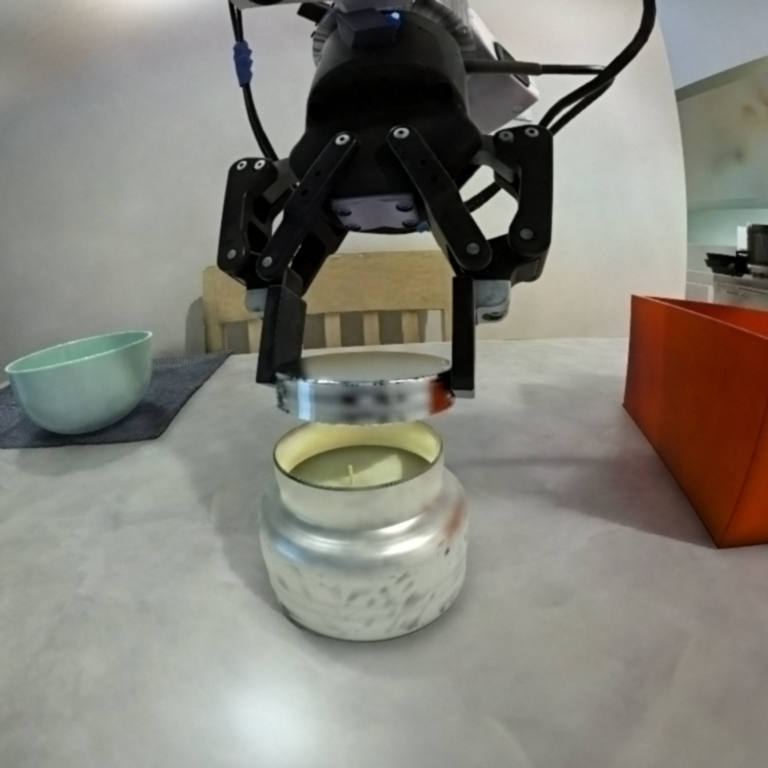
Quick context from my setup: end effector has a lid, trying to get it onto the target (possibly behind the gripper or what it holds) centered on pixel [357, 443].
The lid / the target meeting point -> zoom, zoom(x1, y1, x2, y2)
zoom(220, 300, 530, 610)
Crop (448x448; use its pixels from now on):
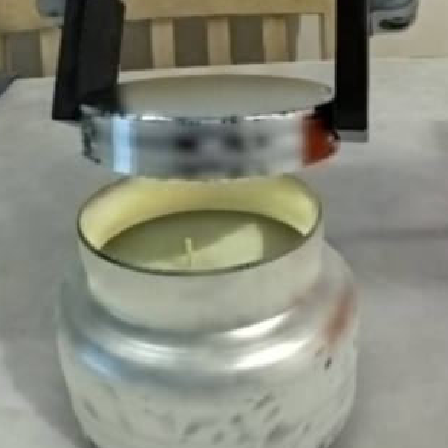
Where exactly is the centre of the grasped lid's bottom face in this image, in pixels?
[210, 142]
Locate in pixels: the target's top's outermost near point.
[201, 274]
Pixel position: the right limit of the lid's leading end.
[337, 138]
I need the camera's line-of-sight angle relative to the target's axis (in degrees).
64
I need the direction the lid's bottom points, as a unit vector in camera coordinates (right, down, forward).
[0.02, 0.98, 0.21]
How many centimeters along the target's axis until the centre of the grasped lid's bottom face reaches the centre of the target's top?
1.3 cm
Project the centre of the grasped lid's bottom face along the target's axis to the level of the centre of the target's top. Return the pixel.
[213, 189]
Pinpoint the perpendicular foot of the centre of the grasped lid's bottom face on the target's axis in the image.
[195, 157]
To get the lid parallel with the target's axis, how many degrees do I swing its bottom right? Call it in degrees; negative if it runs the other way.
+2
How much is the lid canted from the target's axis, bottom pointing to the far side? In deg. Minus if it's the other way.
-5
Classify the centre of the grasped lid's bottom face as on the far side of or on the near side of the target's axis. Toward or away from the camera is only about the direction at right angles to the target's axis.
Far side
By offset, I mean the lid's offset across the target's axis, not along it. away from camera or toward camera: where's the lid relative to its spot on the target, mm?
away from camera, 10 mm
